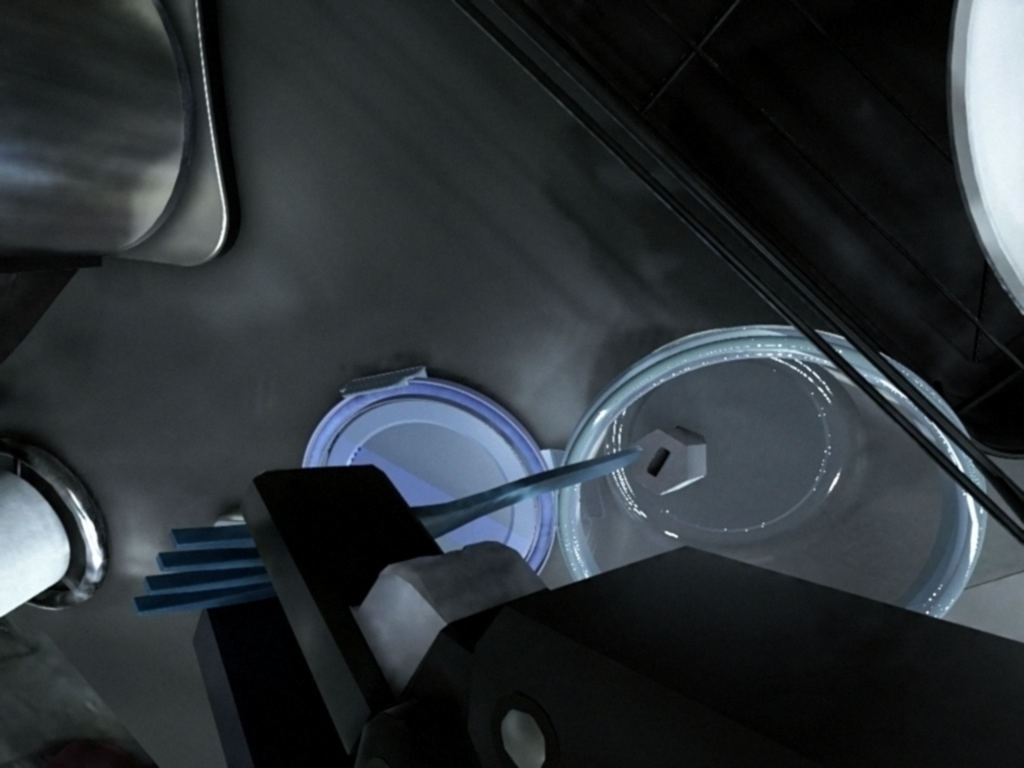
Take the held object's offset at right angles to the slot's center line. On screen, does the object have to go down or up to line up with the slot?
Down

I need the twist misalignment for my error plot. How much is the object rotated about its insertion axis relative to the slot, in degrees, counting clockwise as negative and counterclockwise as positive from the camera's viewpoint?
-17°

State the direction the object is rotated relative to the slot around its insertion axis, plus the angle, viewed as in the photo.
clockwise, 17°

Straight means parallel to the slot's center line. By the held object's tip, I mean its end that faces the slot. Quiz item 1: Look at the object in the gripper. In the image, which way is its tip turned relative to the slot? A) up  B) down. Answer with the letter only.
A

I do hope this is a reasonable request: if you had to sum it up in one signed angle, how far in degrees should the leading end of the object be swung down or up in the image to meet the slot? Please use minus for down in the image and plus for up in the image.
-3°

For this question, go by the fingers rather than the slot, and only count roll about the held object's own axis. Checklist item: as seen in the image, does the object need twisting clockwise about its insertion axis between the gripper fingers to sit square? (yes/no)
No

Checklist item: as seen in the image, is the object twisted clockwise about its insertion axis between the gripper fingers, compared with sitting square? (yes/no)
Yes

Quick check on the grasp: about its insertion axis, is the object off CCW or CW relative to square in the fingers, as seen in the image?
CW

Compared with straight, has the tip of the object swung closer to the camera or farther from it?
closer
